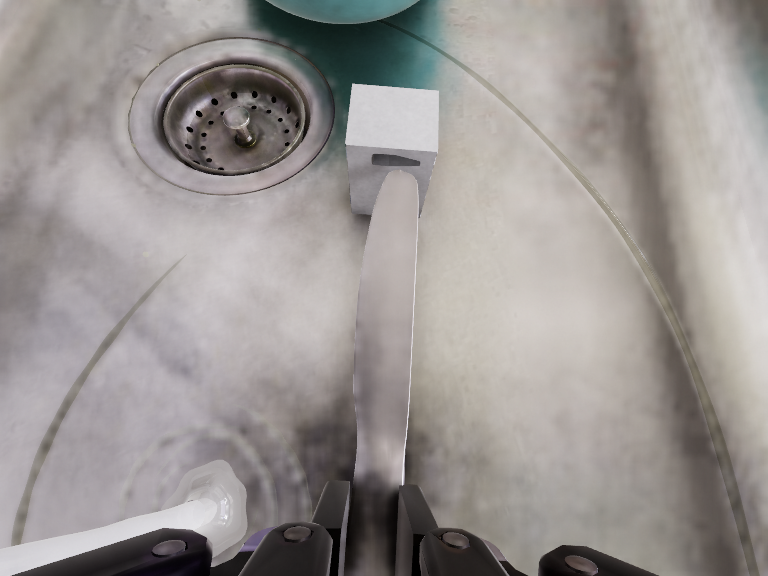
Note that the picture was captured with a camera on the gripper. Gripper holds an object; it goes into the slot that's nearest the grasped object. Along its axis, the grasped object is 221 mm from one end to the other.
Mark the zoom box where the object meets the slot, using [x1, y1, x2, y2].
[320, 60, 510, 250]
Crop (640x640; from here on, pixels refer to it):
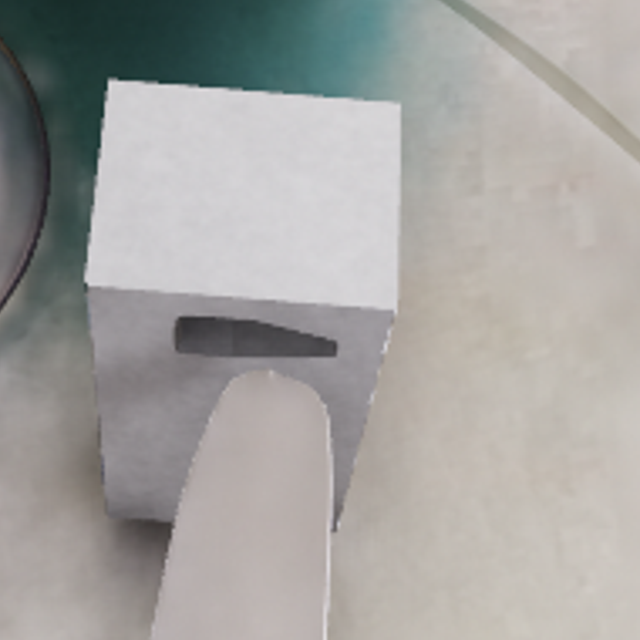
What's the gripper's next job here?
Move the object 2.0 mm to the left and 4.4 mm away from the viewer. Then slide it straight in.
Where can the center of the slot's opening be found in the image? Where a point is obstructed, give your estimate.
(255, 340)
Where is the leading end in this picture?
(271, 370)
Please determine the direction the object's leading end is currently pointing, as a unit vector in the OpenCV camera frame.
[0.07, -0.94, 0.32]
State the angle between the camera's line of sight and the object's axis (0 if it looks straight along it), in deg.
52.7
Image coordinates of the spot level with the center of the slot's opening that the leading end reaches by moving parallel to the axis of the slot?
(274, 316)
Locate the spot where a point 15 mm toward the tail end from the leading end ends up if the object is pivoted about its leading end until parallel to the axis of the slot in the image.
(265, 485)
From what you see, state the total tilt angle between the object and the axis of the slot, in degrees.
0.7
